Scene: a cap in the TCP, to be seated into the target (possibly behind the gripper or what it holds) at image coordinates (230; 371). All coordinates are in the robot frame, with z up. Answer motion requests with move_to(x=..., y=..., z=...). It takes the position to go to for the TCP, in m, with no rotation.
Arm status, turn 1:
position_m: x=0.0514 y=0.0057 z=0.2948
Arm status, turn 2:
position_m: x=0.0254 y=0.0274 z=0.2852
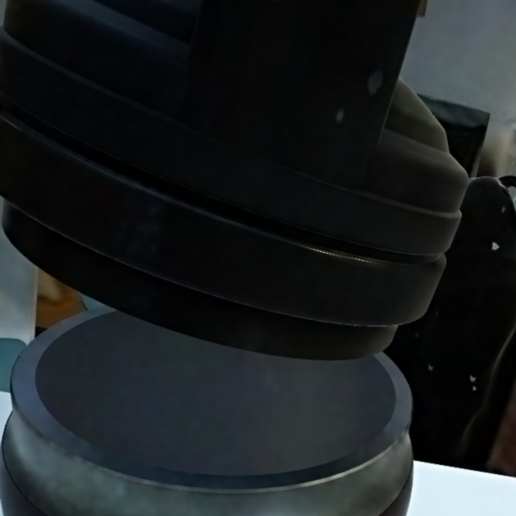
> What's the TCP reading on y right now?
0.0274

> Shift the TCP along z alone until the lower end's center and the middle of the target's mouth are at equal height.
move_to(x=0.0254, y=0.0274, z=0.2633)

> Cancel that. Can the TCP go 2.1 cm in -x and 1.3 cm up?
move_to(x=0.0044, y=0.0274, z=0.2982)
